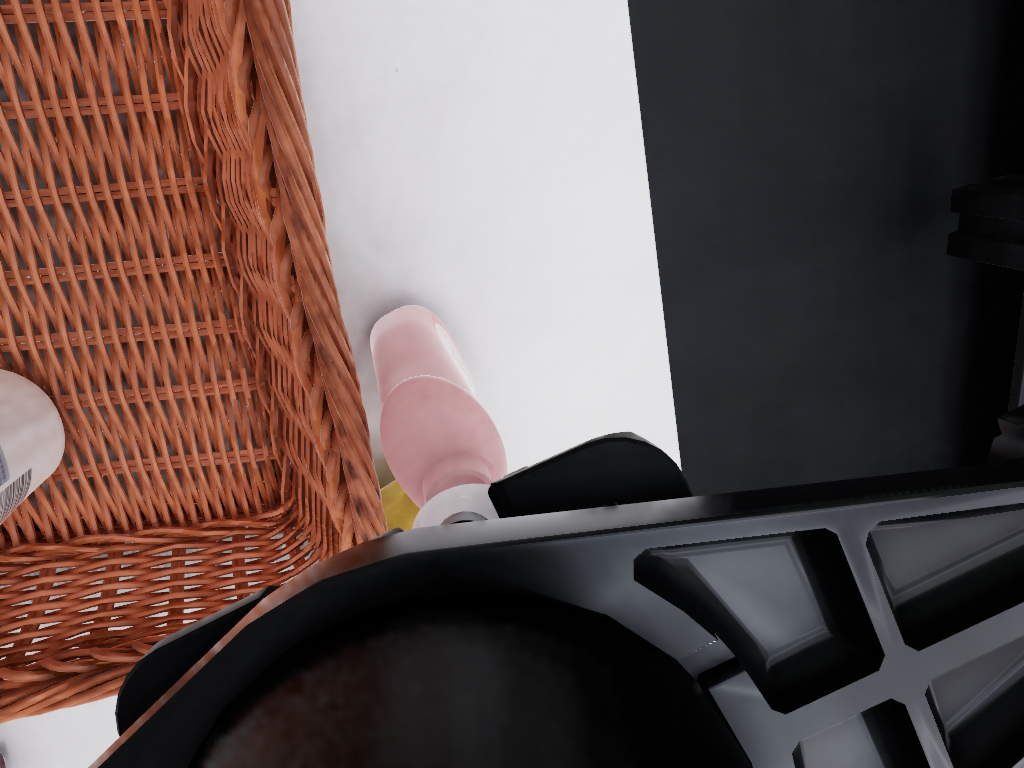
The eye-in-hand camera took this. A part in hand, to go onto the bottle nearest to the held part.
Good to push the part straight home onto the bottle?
No. Swing the part's back end 3.6° right and 4.1° to the near side, pivoting on its leading end. Then push it straight on.
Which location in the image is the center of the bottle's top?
(461, 500)
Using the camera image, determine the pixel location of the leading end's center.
(469, 529)
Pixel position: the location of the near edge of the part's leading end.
(457, 483)
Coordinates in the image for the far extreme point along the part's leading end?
(481, 572)
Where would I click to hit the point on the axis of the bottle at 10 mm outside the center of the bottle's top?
(467, 521)
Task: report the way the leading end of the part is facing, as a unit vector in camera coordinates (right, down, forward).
[-0.17, -0.43, 0.88]
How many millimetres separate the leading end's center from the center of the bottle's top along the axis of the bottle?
14.6 mm
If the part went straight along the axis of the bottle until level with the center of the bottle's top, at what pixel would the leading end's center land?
(461, 498)
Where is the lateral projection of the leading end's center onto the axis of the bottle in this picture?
(470, 532)
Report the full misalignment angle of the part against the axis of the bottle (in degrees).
5.4
